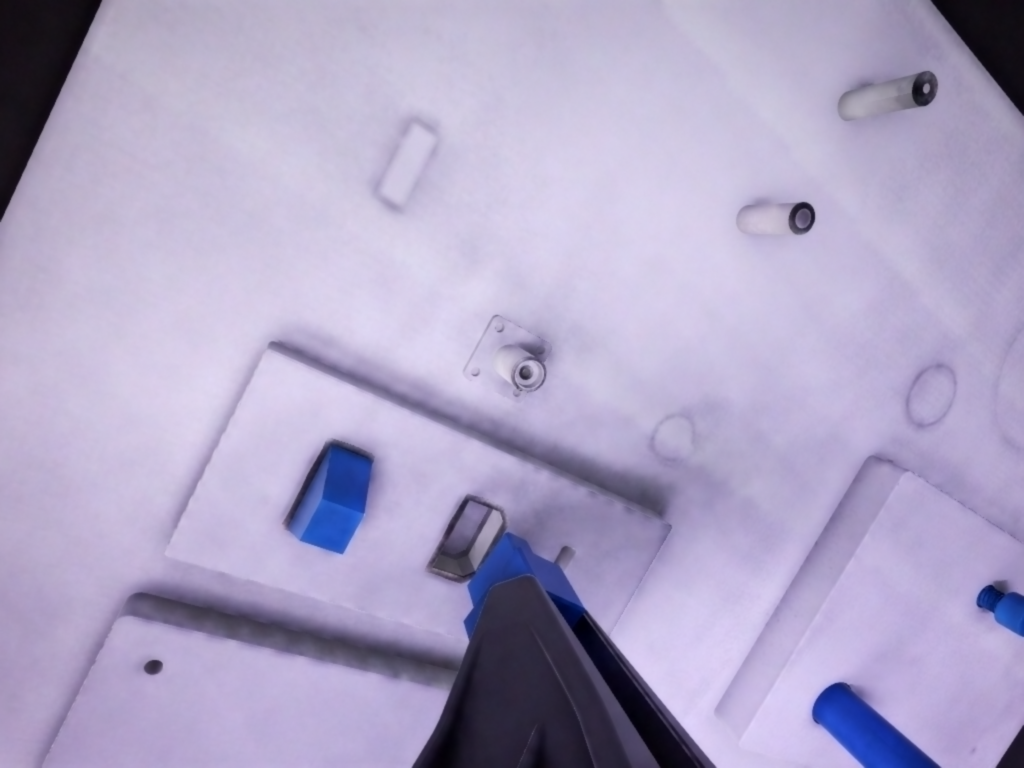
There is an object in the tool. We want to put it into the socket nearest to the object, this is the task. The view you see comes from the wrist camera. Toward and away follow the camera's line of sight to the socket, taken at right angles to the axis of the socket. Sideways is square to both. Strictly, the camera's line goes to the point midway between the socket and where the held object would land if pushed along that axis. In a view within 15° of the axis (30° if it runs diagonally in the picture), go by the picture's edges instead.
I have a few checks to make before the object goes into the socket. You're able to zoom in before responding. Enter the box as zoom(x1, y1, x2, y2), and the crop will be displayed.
zoom(380, 450, 550, 620)
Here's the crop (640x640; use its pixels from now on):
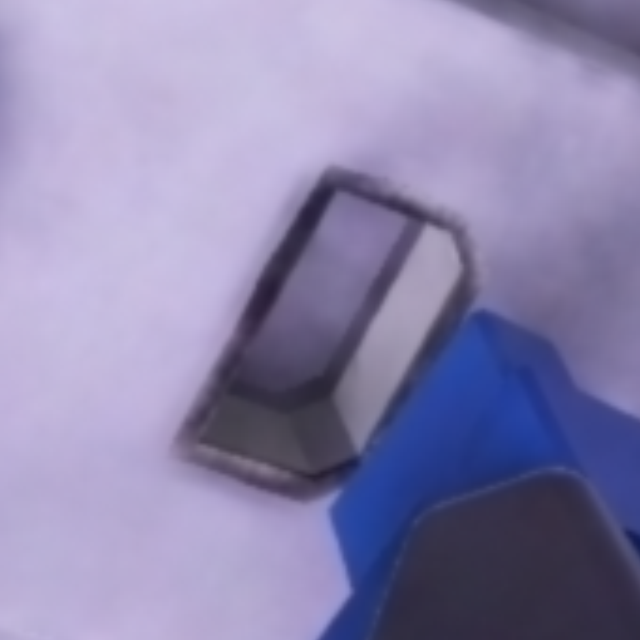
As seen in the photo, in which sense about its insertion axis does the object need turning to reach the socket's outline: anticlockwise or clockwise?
anticlockwise
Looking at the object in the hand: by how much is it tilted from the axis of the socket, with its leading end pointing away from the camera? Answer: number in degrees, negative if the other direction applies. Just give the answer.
-1
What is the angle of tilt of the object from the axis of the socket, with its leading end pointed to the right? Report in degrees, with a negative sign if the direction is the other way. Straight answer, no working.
3
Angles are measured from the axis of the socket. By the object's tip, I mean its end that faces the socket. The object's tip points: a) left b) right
b
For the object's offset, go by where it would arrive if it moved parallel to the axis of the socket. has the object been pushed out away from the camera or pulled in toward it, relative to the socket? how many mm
pushed out away from the camera, 2.6 mm
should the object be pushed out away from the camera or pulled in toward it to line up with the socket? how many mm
pulled in toward the camera, 2.6 mm
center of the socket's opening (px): (341, 342)
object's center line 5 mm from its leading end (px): (471, 484)
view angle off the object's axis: 38°
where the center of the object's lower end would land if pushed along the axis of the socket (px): (402, 346)
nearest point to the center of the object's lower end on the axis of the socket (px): (385, 433)
